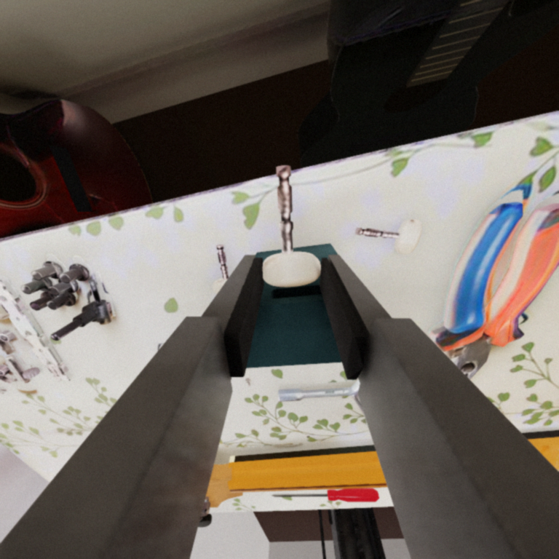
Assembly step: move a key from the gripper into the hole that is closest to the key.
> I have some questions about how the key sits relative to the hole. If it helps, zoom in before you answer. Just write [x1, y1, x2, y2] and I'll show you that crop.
[210, 140, 410, 340]
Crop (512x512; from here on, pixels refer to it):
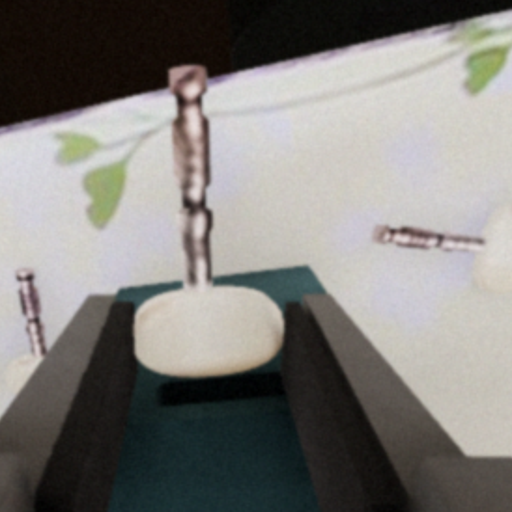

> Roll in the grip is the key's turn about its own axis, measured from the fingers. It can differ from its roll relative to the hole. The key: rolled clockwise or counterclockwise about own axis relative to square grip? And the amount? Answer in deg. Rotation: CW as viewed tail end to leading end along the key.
6° counterclockwise

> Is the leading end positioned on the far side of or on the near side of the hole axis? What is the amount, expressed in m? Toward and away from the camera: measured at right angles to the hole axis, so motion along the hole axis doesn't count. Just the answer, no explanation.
0.0007 m to the far side

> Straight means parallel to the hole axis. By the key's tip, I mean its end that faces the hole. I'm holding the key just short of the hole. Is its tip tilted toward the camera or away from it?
Toward the camera.

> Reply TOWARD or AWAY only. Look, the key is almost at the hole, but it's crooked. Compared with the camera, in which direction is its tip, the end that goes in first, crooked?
TOWARD

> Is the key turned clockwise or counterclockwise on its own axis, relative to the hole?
counterclockwise

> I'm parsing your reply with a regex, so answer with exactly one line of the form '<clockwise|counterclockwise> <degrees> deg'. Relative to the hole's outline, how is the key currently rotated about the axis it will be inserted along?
counterclockwise 8 deg
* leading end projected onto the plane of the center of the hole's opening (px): (212, 387)
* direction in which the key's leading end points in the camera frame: [0.07, 0.95, 0.31]
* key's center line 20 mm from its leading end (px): (203, 246)
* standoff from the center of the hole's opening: 0.0029 m
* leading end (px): (210, 372)

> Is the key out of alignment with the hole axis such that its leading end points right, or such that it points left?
left
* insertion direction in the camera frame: [0.14, 0.91, 0.39]
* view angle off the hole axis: 63°
